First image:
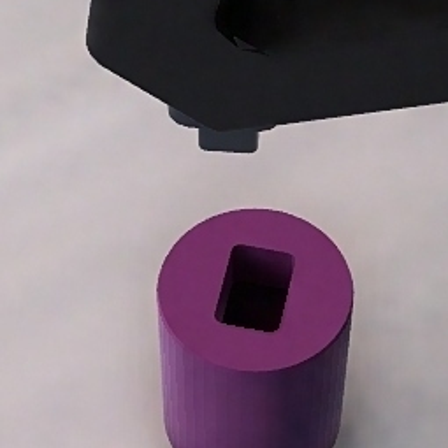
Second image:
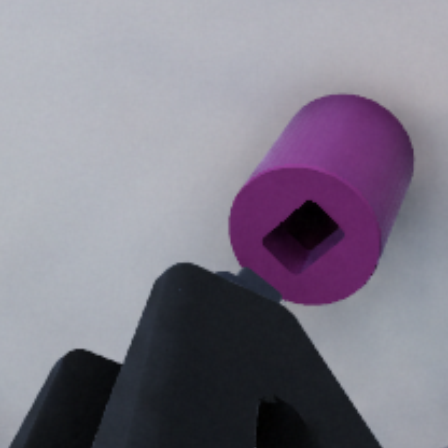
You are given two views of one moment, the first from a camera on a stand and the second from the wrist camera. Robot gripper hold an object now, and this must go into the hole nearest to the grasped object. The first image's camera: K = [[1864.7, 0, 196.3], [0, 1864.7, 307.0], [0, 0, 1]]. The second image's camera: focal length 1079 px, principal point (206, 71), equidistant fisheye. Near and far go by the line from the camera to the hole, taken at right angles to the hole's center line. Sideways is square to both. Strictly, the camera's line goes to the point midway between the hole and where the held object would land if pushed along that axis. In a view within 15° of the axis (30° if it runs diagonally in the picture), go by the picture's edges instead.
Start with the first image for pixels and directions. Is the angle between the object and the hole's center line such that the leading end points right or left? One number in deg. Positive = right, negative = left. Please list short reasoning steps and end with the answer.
Leading end at (231, 115)
10 mm back along its center line: (230, 43)
If it were straight, that would be at (231, 44)
The difference has a component of 1.0 px left
At about 11.39 px/mm, that's 1.0 / 11.39 = 0.1 mm
Its back end leans asin(0.1 / 10) = 1° that way, so its leading end points right
Final answer: 1

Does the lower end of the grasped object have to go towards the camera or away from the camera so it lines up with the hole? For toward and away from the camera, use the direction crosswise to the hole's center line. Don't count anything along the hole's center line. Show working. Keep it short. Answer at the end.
The first image: leading end at (231, 115), hole at (255, 287)
The second image: leading end at (242, 305), hole at (302, 238)
Let g be the gap along the axis, d the offset away from the first image's camera, and s the offset to the right in the first image
s ≈ -2.5 mm
In the first image it looks 15.8 mm out along the axis: 0.54 g + 0.84 d + 0.01 s = 15.8
In the second image it looks 9.4 mm out along the axis: 0.52 g - 0.85 d + 0.1 s = 9.4
Solving: g = 24.1 mm, d = 3.4 mm
Final answer: Towards

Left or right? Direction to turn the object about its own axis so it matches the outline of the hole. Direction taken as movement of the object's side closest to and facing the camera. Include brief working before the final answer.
Across its leading end, its midline runs from (202, 113) to (261, 117)
Matched to the hole, that would run from (202, 110) to (260, 120)
So it's rolled about 7° right
Final answer: Left

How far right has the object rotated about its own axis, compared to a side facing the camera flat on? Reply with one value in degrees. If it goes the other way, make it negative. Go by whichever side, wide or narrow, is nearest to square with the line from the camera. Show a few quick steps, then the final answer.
Across its leading end, its midline runs from (202, 113) to (261, 117)
Square to the camera, that would run from (201, 115) to (261, 115)
So it's rolled about 6° left
Final answer: -6
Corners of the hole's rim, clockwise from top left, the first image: (233, 242), (297, 254), (277, 333), (212, 321)
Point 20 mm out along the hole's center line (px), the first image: (258, 171)
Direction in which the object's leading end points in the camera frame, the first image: [0.02, 0.55, 0.84]
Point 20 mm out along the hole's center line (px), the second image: (256, 319)
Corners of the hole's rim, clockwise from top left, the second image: (258, 241), (310, 197), (347, 235), (295, 277)
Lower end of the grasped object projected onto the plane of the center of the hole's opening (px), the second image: (300, 208)
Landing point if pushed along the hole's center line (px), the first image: (231, 259)

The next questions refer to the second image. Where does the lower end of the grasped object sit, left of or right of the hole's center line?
Left

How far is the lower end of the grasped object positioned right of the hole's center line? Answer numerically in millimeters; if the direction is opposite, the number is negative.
-2.2
